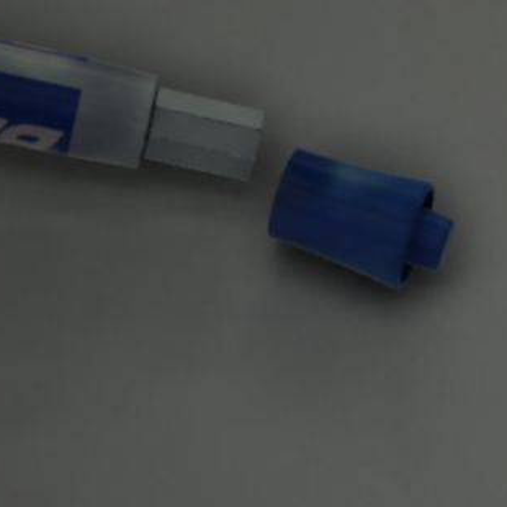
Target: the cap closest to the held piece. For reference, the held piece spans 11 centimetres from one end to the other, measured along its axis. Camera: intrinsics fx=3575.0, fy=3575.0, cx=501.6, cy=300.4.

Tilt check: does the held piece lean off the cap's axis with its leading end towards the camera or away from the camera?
Away
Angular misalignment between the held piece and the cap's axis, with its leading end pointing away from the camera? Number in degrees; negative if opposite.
+14
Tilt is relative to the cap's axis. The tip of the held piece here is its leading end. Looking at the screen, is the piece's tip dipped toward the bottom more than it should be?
No
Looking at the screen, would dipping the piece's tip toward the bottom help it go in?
Yes
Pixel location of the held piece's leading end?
(255, 145)
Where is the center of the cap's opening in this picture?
(284, 192)
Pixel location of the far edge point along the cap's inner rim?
(291, 194)
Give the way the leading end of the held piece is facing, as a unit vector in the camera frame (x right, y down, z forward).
[0.97, 0.21, 0.14]
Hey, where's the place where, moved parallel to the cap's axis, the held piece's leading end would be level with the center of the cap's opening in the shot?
(297, 159)
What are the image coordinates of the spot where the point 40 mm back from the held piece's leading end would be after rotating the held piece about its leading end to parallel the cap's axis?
(36, 73)
